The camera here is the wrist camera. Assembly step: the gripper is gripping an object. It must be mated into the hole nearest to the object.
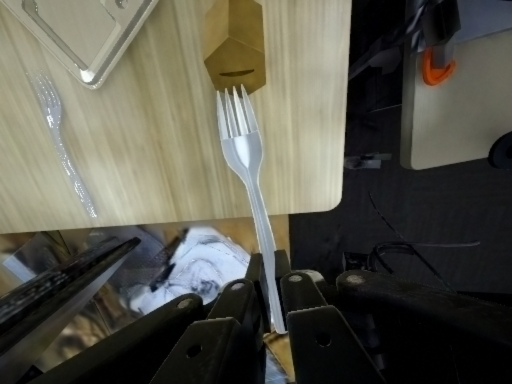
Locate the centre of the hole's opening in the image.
(237, 73)
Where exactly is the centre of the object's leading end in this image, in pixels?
(229, 87)
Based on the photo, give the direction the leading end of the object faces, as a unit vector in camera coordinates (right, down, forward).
[-0.22, -0.97, 0.09]
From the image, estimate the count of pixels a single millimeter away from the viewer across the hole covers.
1.4
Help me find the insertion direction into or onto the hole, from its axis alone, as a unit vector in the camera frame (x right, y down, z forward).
[-0.03, -0.98, 0.21]
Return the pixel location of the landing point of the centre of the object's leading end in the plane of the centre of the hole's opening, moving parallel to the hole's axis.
(229, 81)
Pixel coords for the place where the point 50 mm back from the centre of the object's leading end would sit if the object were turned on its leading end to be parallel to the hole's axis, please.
(229, 154)
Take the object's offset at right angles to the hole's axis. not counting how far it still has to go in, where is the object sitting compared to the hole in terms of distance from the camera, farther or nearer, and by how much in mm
farther, 6.2 mm
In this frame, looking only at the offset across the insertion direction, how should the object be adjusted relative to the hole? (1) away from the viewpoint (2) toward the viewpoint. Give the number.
2
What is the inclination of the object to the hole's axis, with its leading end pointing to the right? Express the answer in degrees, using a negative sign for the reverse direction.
-11.7
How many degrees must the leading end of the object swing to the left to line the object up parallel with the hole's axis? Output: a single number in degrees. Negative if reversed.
-11.7
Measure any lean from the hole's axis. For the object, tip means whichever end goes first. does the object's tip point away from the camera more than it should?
no
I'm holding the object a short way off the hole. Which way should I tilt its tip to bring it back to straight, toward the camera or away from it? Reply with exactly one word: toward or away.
away
